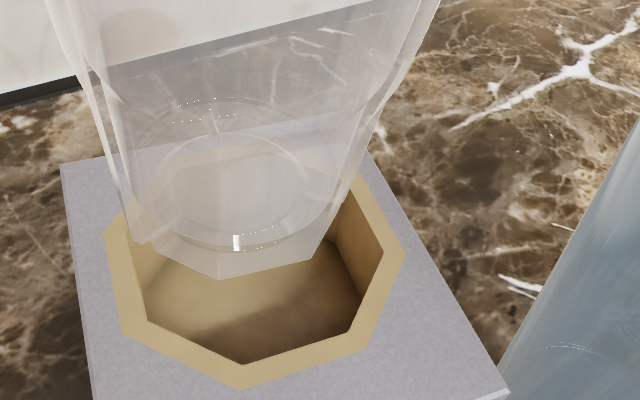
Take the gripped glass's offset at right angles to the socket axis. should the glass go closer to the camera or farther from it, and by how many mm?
closer to the camera, 16.7 mm
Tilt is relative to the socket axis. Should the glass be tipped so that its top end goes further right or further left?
left
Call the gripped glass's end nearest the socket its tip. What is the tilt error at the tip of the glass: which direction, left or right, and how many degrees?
Left, 3°
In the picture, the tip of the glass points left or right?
left
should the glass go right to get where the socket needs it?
yes
